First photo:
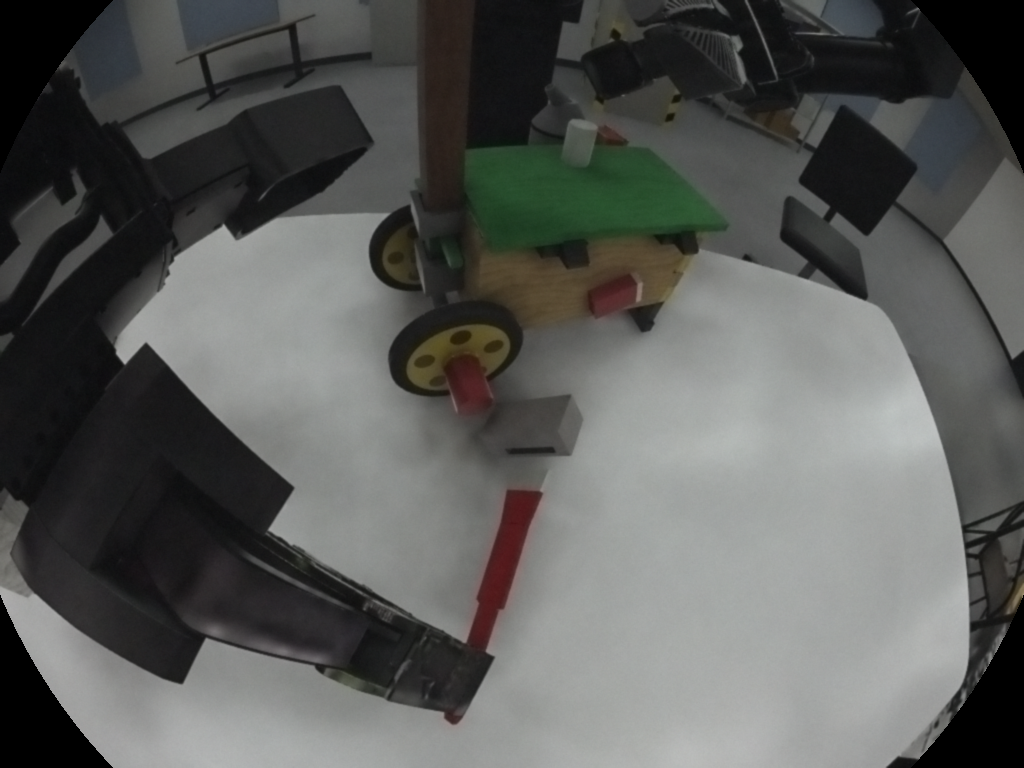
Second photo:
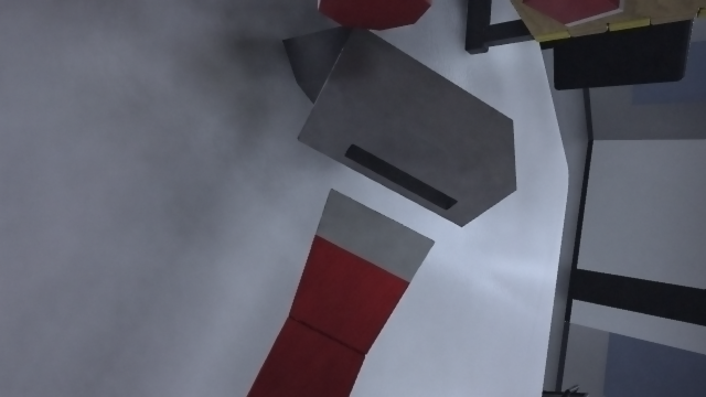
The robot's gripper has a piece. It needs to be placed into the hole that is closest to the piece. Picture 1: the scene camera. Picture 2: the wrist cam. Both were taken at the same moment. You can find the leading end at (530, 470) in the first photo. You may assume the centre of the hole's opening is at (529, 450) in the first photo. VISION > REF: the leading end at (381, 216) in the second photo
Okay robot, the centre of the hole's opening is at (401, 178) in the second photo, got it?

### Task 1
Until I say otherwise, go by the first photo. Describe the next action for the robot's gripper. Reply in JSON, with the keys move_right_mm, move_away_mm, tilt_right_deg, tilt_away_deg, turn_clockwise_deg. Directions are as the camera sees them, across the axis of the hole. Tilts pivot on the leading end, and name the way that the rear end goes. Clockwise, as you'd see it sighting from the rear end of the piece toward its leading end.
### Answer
{"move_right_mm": -4.4, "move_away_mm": -5.5, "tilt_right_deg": -6, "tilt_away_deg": -16, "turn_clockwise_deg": 10}

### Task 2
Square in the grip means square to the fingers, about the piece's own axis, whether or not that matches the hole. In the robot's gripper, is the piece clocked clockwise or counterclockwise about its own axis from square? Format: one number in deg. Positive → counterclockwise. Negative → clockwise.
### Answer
8
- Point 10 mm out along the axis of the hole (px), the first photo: (523, 465)
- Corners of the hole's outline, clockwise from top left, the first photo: (504, 448), (553, 446), (556, 452), (508, 454)
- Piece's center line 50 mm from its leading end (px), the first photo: (503, 561)
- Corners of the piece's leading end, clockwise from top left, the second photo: (331, 187), (435, 241), (431, 244), (329, 192)
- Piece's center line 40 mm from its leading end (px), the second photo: (304, 384)
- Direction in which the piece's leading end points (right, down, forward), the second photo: [0.42, -0.81, 0.41]
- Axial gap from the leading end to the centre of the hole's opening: 7.4 mm
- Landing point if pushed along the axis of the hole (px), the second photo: (387, 193)
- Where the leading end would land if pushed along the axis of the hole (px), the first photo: (535, 459)
